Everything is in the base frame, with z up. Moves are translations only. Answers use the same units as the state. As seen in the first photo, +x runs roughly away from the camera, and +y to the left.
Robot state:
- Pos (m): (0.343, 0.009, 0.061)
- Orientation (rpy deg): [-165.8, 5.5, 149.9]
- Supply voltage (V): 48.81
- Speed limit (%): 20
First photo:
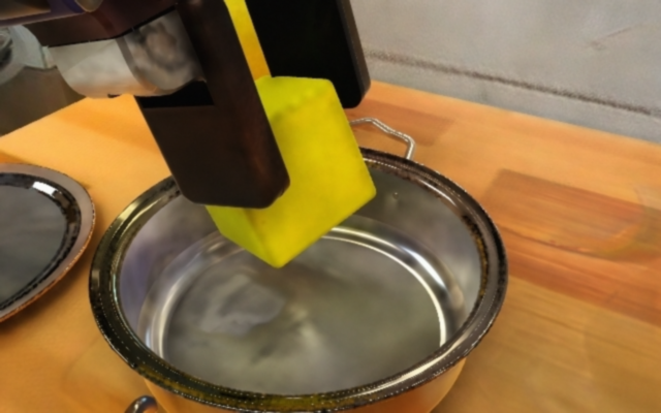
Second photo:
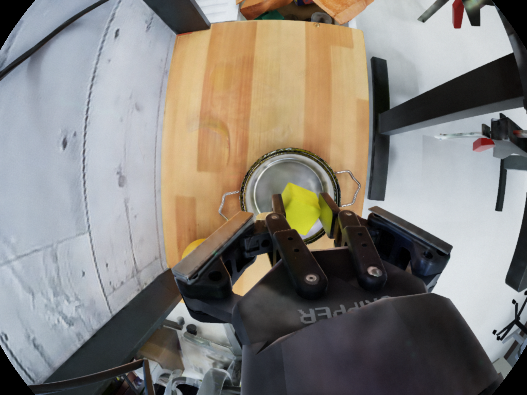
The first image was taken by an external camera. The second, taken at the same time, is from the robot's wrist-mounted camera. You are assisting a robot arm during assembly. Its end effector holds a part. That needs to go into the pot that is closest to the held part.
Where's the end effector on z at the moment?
0.061
